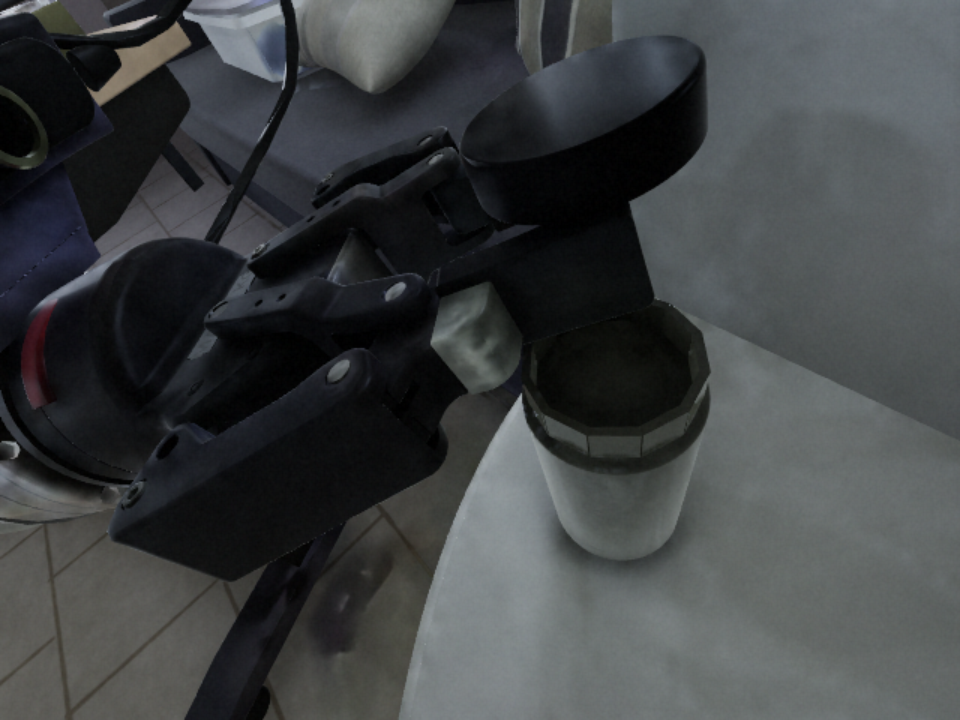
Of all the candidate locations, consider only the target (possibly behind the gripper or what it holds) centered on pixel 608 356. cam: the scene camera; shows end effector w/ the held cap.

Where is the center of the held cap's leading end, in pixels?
(582, 156)
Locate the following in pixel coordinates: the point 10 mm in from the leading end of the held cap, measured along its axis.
(571, 106)
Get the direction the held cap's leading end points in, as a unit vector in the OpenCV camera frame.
[0.38, 0.63, 0.68]
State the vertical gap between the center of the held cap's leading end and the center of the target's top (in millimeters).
30.7 mm
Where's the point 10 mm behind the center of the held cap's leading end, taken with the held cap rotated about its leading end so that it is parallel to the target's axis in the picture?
(579, 105)
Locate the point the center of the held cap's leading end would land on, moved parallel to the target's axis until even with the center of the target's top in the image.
(590, 269)
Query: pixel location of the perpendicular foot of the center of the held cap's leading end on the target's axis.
(604, 245)
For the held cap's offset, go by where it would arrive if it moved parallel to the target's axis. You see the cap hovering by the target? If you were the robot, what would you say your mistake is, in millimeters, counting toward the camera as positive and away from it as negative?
-28.0 mm
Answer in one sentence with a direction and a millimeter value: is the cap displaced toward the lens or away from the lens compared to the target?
It is displaced 28.0 mm away from the lens.
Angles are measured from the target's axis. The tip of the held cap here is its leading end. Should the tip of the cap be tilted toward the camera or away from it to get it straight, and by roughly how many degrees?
Away from the camera, 4°
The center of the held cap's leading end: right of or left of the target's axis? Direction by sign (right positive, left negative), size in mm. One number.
-2.9
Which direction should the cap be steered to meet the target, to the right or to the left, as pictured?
It should be steered to the right.
